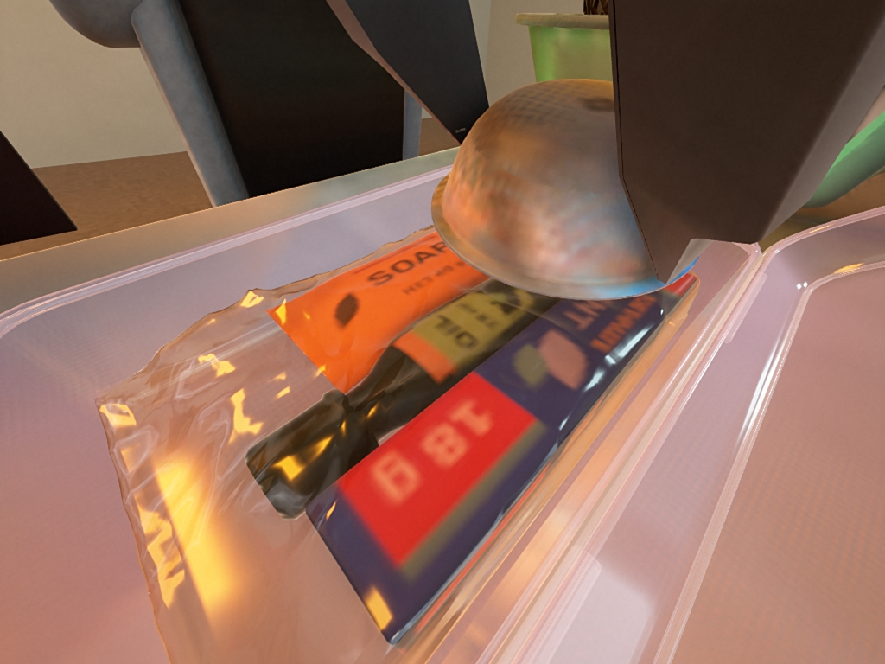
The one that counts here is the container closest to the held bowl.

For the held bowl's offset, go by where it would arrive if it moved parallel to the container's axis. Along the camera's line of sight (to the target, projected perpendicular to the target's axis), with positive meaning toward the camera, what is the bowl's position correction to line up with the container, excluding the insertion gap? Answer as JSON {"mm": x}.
{"mm": 9.8}

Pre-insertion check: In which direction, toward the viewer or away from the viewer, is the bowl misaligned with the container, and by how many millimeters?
Away from the viewer, 9.8 mm

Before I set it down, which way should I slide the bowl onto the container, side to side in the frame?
Left

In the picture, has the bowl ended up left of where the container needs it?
No

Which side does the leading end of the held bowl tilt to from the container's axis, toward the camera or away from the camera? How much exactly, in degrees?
8° away

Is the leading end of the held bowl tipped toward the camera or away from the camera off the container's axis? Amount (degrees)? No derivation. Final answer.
8° away

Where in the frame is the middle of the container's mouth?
(436, 272)

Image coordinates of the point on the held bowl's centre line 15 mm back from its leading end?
(580, 135)

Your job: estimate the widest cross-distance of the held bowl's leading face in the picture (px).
274

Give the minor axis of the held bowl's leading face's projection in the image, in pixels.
146

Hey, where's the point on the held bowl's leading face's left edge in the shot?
(433, 196)

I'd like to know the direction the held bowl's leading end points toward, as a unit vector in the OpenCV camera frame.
[0.01, 0.62, 0.78]

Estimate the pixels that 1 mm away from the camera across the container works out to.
2.4

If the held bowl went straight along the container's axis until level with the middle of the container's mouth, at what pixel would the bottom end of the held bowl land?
(545, 262)

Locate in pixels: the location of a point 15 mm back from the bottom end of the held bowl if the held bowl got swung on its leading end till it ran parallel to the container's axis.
(578, 131)

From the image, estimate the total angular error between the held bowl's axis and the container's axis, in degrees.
8
